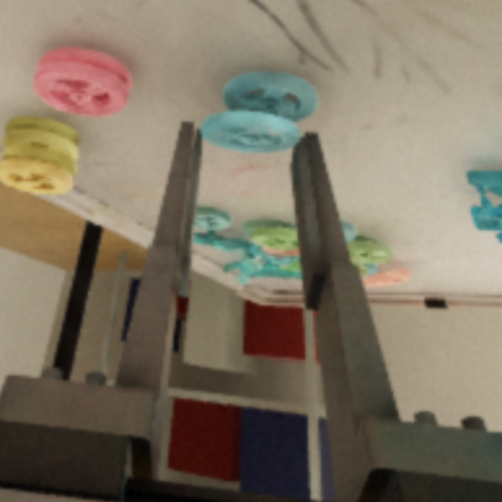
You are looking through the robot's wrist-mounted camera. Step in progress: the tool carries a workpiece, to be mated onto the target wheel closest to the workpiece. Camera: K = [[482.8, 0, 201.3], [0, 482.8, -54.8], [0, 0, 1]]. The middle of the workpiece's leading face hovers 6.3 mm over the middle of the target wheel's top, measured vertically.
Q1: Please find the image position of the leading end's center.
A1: (249, 124)
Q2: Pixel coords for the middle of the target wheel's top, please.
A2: (269, 106)
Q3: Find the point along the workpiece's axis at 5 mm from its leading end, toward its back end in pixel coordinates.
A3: (249, 141)
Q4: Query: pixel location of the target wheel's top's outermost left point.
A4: (222, 103)
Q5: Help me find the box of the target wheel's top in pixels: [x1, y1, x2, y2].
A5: [223, 83, 317, 126]
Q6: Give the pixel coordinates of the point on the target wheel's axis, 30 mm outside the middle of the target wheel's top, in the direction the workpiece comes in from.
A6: (269, 209)
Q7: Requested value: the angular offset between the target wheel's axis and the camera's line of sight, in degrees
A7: 64°
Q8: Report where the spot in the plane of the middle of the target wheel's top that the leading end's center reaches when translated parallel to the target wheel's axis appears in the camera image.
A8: (250, 105)
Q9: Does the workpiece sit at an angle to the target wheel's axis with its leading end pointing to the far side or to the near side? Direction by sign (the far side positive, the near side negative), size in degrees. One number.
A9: -6
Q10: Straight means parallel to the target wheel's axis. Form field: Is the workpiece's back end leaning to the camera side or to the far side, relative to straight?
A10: The back end leans 6° to the far side.
